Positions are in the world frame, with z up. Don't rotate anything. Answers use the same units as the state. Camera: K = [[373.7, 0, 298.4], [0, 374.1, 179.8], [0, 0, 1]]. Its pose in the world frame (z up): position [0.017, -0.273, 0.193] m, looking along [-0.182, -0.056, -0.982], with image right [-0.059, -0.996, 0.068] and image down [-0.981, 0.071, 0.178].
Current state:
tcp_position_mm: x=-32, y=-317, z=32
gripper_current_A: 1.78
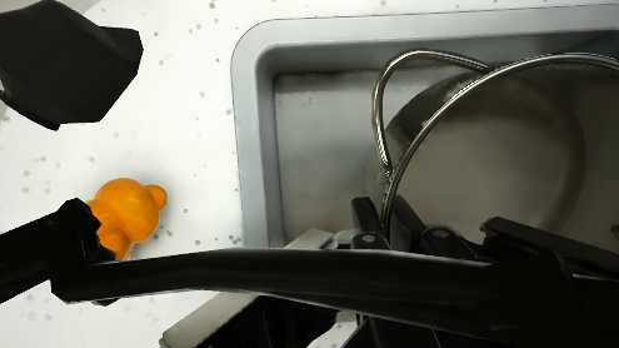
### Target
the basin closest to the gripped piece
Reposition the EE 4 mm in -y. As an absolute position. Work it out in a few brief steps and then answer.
Now at x=-32, y=-317, z=32
Move by x=0, y=-4, z=0
x: -32 + 0 = -32
y: -317 - 4 = -321
z: 32 + 0 = 32
Answer: x=-32, y=-321, z=32

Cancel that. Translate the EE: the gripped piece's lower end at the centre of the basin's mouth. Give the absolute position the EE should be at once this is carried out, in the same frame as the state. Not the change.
x=-33, y=-316, z=15
